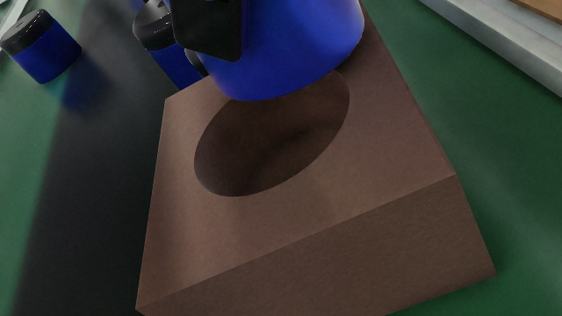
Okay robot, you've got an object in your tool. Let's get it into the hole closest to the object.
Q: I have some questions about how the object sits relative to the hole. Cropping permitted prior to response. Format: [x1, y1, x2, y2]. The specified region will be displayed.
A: [130, 0, 430, 300]
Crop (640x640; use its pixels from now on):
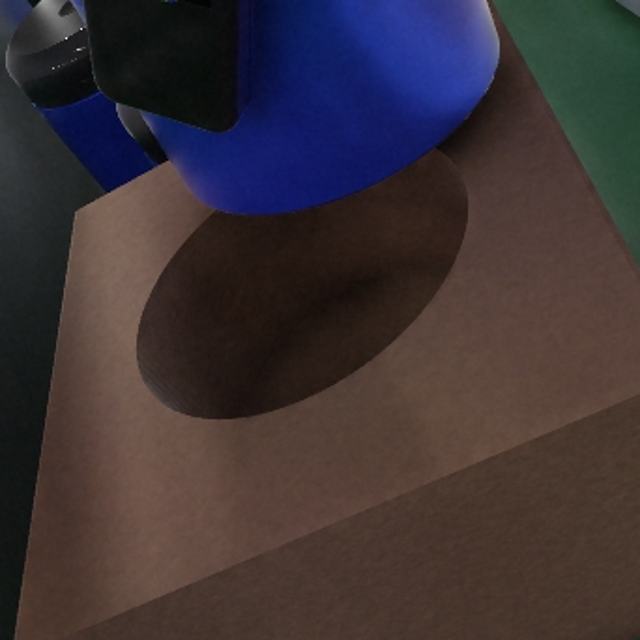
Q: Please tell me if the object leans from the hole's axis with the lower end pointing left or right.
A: Left
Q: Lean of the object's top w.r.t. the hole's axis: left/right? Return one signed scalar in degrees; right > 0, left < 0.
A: 5.5
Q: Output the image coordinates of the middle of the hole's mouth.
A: x=292, y=265
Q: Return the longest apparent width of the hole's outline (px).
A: 380
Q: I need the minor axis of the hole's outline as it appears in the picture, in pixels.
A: 213
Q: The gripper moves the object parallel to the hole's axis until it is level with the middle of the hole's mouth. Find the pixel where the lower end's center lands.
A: x=351, y=131
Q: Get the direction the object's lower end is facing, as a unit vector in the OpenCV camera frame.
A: [0.38, 0.67, 0.64]
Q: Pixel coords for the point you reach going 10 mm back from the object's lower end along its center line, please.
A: x=311, y=53
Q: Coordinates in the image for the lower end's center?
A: x=334, y=101
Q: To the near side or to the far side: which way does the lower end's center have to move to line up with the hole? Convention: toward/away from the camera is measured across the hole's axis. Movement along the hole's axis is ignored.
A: Near side
